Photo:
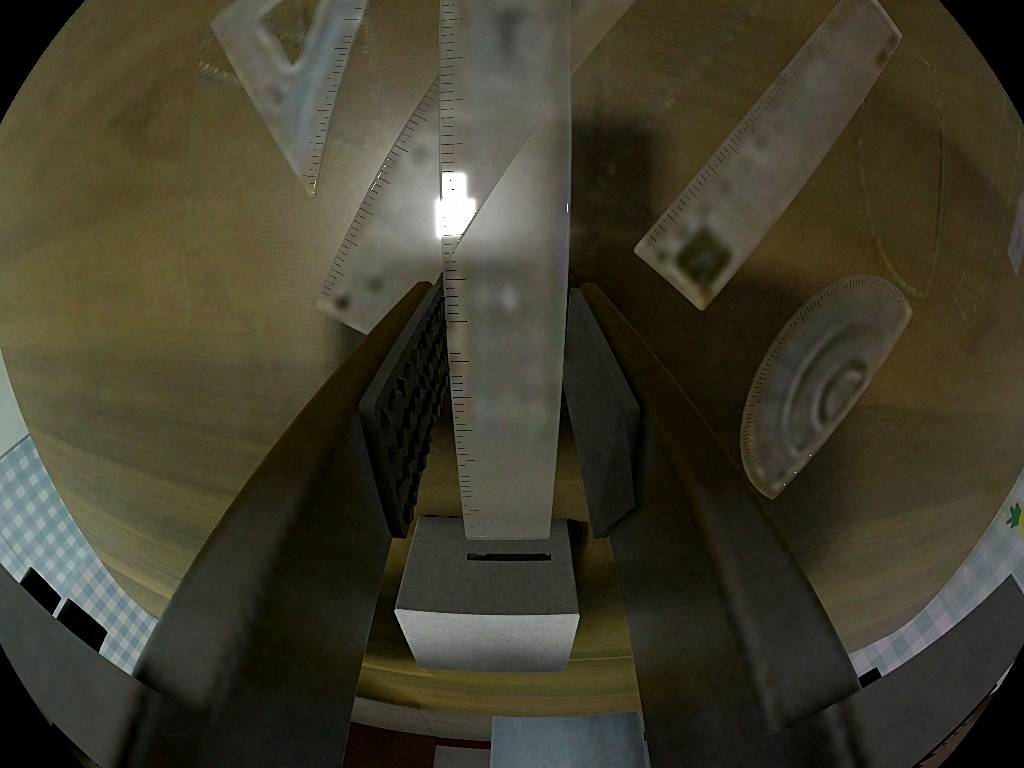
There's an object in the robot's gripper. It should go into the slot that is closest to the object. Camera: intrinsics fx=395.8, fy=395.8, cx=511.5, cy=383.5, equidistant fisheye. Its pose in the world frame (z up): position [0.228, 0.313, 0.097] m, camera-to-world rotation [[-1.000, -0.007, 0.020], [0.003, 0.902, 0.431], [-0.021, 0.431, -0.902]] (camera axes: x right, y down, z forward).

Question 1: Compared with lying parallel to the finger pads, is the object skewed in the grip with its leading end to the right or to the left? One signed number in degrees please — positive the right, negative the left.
+1
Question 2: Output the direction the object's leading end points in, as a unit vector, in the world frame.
[0.01, 1.00, -0.03]
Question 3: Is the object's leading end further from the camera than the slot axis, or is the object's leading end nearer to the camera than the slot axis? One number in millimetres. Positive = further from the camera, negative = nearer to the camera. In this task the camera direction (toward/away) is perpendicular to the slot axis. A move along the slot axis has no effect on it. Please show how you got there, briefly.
Leading end at (507,539), slot at (509,557)
Gap along the axis ≈ 9.8 mm
Pushed straight in, it lands at (507,557)
Its miss has a component of 0.4 px nearer to the camera
Scale that way ≈ 2.14 px/mm
Offset = 0.4 / 2.14 = 0.2 mm
Answer: -0.2
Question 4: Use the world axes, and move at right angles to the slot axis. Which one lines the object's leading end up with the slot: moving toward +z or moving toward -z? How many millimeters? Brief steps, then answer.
Move to the right ≈ 0.6 mm, along [-1.00, 0.00, -0.04]
Move further from the camera ≈ 0.2 mm, along [0.04, 0.00, -1.00]
z: 0.6 × -0.04 + 0.2 × -1.0 = -0.2 mm
Answer: 0.2 mm -z
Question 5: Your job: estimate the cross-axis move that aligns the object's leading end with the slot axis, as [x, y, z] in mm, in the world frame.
[-0.6, 0.0, -0.2]
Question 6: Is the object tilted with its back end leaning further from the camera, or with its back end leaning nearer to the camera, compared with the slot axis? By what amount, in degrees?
2° nearer
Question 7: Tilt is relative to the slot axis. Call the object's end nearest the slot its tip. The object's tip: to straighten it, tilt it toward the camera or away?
Toward, by 2°.
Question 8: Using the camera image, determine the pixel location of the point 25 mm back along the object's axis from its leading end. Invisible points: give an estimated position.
(506,485)
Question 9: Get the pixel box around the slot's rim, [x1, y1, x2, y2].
[466, 553, 551, 560]
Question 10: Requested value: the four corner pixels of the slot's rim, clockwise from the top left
(467,553), (550,553), (551,560), (466,560)
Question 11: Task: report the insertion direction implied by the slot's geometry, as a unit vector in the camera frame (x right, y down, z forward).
[0.00, 0.90, 0.43]
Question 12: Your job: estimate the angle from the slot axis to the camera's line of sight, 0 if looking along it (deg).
39
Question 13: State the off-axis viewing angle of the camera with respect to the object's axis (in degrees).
40
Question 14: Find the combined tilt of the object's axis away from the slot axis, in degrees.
2
